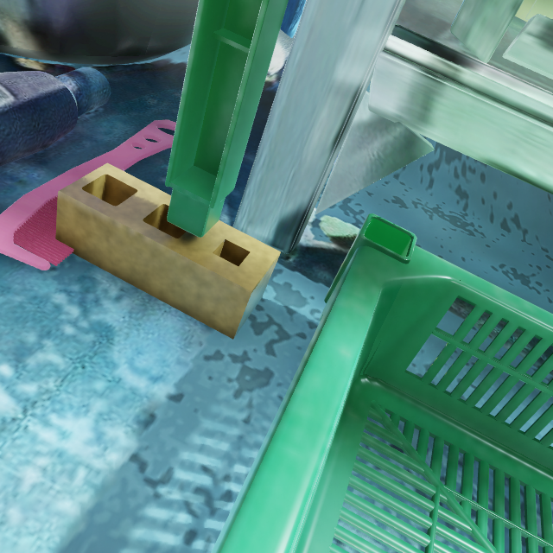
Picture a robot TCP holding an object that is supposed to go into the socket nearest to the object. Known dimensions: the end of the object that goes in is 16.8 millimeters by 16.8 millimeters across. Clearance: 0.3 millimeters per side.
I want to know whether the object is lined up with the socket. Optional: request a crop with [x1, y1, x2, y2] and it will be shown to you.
[80, 70, 300, 290]
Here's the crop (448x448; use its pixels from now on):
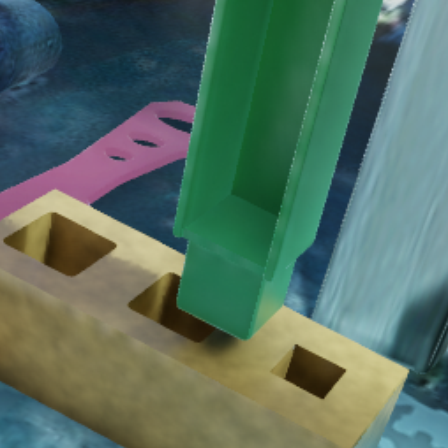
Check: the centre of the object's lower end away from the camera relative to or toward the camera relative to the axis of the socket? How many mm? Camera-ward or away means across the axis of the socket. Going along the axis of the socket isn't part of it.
Toward, 5 mm
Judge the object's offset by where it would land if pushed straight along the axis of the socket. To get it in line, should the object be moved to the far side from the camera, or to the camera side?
To the far side from the camera, 5 mm.
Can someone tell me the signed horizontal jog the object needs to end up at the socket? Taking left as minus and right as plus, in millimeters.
-9 mm
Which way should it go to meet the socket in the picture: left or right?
Left
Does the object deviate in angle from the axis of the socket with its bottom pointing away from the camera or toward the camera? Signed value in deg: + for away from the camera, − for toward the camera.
0
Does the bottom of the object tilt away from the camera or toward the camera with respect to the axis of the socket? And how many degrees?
0°
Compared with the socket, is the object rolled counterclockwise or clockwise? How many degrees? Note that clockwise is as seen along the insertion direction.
0°
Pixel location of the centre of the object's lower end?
(229, 308)
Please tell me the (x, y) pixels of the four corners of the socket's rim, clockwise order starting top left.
(124, 305), (169, 270), (239, 306), (198, 344)
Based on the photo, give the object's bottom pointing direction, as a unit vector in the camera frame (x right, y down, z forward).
[-0.29, 0.72, 0.63]
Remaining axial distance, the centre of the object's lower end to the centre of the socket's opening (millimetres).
6 mm
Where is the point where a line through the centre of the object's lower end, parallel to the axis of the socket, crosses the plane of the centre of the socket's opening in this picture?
(224, 330)
